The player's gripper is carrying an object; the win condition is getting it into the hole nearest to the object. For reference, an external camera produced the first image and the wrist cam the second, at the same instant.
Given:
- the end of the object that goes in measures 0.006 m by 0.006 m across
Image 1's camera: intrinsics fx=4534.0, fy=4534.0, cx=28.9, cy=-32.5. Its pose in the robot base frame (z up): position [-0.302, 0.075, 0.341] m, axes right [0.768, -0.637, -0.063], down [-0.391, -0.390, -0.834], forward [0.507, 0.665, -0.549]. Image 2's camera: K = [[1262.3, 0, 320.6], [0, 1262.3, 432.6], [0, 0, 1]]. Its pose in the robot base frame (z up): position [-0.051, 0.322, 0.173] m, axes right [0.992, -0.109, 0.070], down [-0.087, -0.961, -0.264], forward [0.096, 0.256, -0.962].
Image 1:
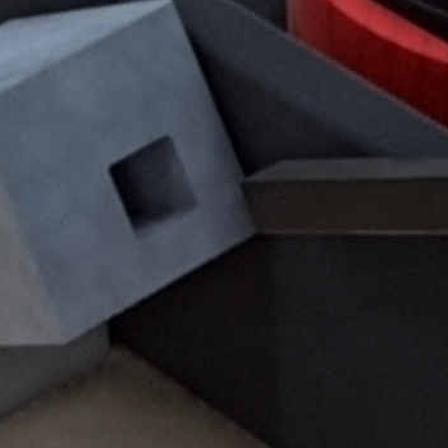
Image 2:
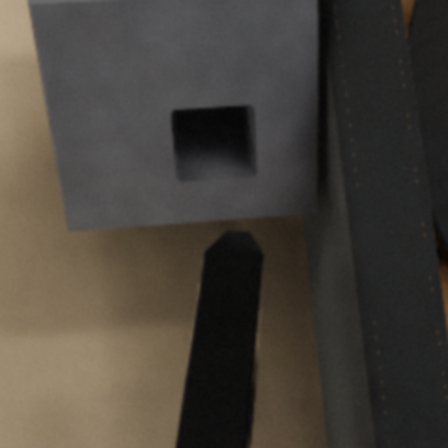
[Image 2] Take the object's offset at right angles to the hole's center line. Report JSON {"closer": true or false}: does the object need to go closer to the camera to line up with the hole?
{"closer": true}
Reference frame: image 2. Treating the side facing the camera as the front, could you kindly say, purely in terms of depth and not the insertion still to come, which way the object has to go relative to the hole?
Toward the front
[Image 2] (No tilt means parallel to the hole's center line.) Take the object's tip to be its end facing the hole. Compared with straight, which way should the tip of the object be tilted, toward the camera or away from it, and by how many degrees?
Toward the camera, 2°
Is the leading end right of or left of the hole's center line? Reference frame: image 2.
Right
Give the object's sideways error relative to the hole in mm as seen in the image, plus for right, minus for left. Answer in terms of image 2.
+1 mm
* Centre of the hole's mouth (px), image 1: [153, 187]
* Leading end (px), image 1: [247, 196]
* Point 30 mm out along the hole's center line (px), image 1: [308, 175]
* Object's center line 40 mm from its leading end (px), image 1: [420, 194]
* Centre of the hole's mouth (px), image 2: [214, 144]
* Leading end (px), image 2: [238, 241]
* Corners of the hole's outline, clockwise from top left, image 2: [170, 110], [254, 104], [257, 176], [176, 182]
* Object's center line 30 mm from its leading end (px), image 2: [215, 437]
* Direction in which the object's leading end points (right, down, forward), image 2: [0.02, -0.68, 0.73]
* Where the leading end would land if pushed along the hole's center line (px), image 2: [226, 162]
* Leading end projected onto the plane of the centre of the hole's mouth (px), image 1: [170, 202]
